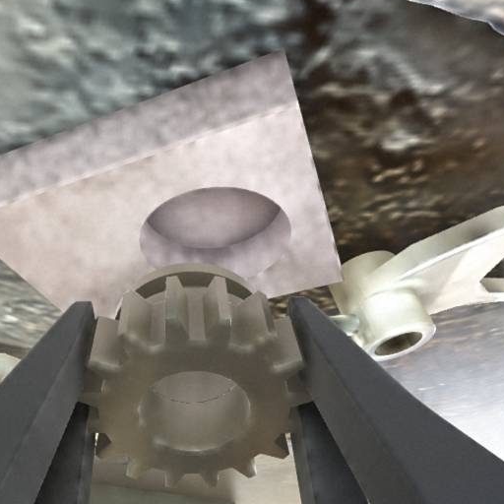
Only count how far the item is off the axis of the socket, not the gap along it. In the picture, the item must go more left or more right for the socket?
More right
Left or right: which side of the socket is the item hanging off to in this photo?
left
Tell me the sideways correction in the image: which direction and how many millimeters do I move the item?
Right, 6 mm
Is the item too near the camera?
No
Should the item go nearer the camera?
Yes
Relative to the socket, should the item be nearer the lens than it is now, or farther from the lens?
Nearer
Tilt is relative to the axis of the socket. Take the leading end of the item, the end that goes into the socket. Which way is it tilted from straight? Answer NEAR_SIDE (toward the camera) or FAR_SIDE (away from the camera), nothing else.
FAR_SIDE
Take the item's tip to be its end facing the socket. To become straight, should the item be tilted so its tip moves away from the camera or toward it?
It should be tilted so its tip moves toward the camera.
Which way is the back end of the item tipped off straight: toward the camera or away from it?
The back end is tipped toward the camera.
